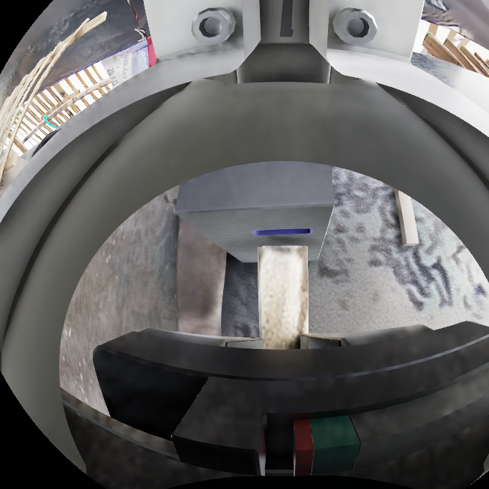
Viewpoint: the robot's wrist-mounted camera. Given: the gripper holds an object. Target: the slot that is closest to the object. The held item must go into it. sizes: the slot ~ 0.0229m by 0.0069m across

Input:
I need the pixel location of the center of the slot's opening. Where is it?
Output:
(282, 231)
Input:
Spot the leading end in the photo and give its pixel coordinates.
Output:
(282, 246)
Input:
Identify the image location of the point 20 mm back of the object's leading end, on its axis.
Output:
(283, 291)
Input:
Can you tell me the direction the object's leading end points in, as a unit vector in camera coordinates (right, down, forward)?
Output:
[-0.02, -0.99, 0.14]
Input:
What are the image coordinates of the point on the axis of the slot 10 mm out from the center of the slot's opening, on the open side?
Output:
(282, 256)
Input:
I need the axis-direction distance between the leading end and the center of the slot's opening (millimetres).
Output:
3.8
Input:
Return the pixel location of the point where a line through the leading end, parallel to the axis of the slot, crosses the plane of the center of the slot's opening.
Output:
(282, 237)
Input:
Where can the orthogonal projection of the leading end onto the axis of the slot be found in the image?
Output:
(282, 240)
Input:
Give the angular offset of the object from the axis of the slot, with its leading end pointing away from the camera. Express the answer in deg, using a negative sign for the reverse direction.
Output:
-13
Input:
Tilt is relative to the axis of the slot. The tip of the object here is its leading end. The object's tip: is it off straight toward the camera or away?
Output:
Toward, by 13°.
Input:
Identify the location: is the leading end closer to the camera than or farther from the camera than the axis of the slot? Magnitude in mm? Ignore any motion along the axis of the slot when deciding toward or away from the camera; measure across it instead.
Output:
8.4 mm farther
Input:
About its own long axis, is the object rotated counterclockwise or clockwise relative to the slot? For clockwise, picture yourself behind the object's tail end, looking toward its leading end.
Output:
Clockwise
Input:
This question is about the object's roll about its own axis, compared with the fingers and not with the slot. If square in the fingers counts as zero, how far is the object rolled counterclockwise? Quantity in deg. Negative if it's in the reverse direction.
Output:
-18
